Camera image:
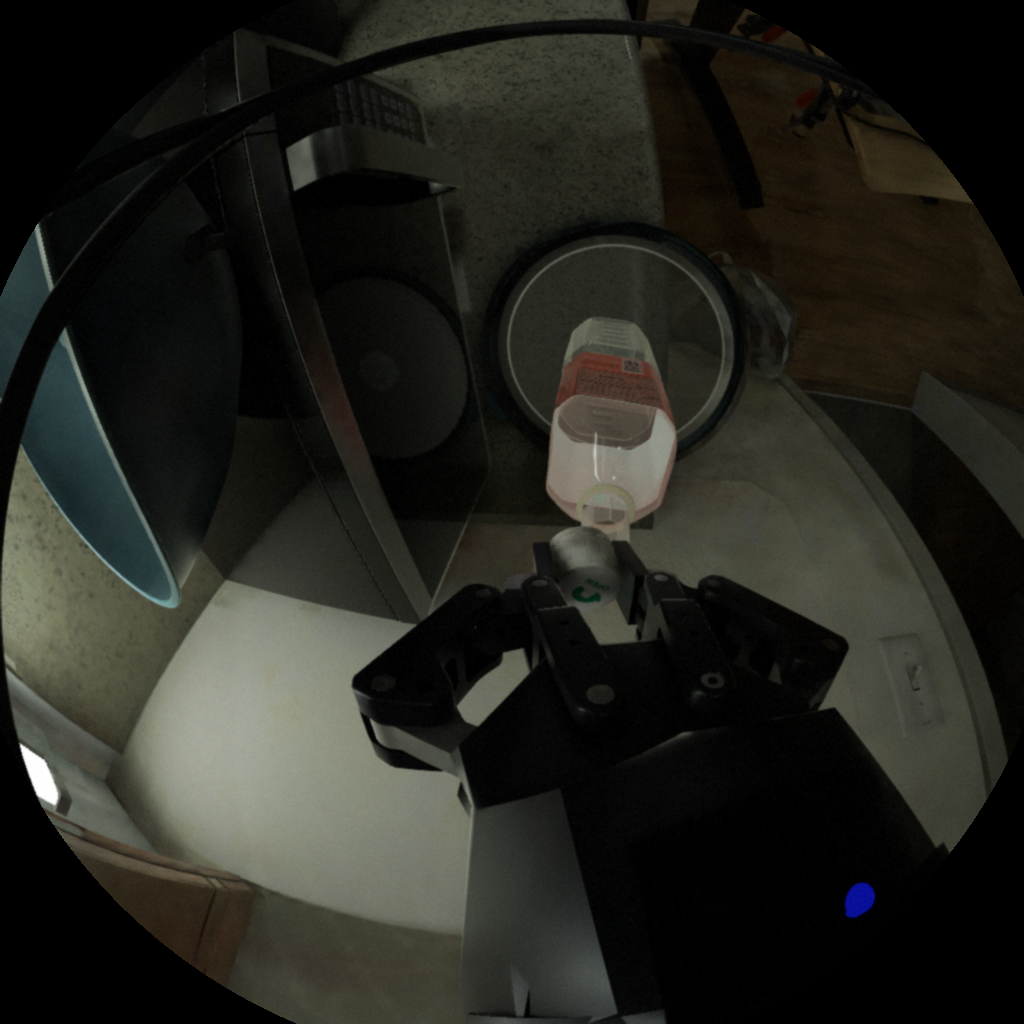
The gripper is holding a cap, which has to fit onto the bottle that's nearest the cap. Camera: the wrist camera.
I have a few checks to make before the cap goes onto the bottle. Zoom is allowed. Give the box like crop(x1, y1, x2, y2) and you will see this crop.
crop(510, 460, 660, 610)
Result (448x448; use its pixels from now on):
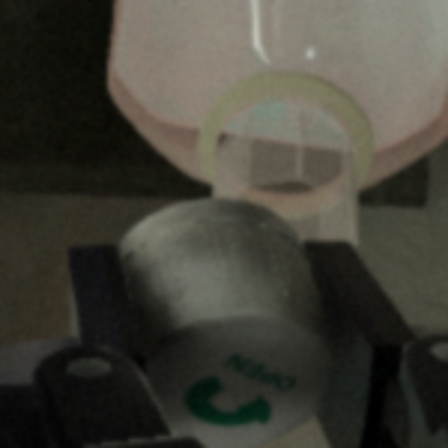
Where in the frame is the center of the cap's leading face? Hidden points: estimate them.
x=203, y=275
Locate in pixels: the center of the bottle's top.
x=284, y=230
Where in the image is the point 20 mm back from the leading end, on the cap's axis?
x=222, y=374
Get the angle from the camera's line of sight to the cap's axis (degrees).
45°
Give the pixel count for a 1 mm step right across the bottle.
6.0
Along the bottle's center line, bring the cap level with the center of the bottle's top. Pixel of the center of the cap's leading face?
x=213, y=194
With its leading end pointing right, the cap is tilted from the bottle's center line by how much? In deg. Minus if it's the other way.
-13
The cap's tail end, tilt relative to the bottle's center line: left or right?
right
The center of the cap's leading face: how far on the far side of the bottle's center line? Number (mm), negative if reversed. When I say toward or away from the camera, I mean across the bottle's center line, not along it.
-7
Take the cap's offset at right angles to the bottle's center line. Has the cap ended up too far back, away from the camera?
No
